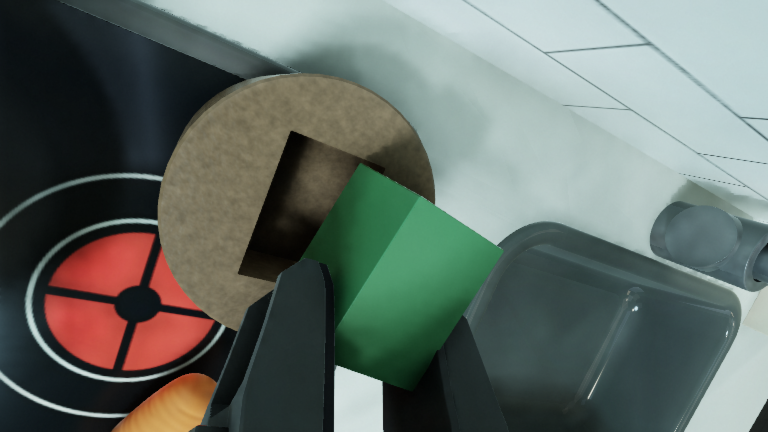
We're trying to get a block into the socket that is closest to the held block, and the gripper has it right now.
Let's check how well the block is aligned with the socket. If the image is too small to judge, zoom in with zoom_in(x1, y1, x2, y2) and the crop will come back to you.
zoom_in(210, 60, 550, 400)
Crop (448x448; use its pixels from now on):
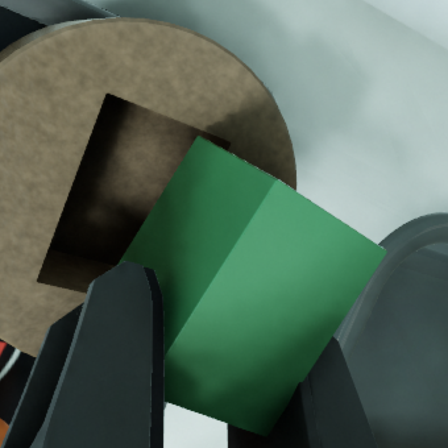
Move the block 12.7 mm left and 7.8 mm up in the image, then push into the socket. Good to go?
No. Roll the block 11° counterclockwise, as seen from its rear end. Then make that move, and push it straight in.
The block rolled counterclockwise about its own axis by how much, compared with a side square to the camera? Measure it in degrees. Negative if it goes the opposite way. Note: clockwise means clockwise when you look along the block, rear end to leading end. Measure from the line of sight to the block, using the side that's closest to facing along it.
17
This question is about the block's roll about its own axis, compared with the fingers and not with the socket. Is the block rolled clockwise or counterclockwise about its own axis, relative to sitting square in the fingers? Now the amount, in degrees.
Clockwise, 9°
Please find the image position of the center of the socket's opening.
[136, 209]
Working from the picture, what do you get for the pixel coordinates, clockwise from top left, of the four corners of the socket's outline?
[106, 92], [231, 142], [162, 310], [35, 282]
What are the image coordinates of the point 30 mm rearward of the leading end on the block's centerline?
[254, 300]
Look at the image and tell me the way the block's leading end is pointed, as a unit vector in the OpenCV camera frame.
[-0.37, -0.29, 0.88]
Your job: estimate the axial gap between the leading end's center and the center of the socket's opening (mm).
2.0 mm
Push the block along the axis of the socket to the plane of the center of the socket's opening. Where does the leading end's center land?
[195, 236]
